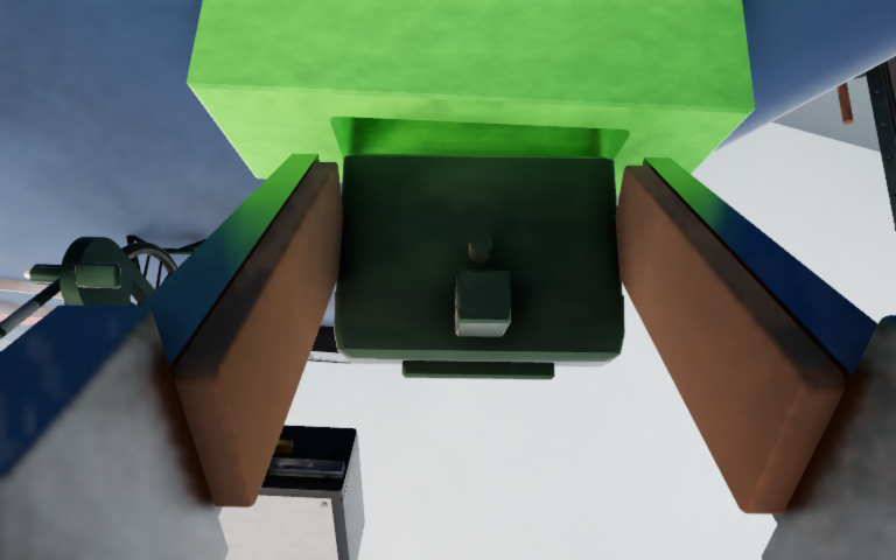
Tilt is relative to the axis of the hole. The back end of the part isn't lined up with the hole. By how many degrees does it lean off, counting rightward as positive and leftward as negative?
+2°
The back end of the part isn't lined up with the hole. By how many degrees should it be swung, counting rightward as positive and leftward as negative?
-2°
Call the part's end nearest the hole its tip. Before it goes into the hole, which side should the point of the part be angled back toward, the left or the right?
It should be angled back toward the right.
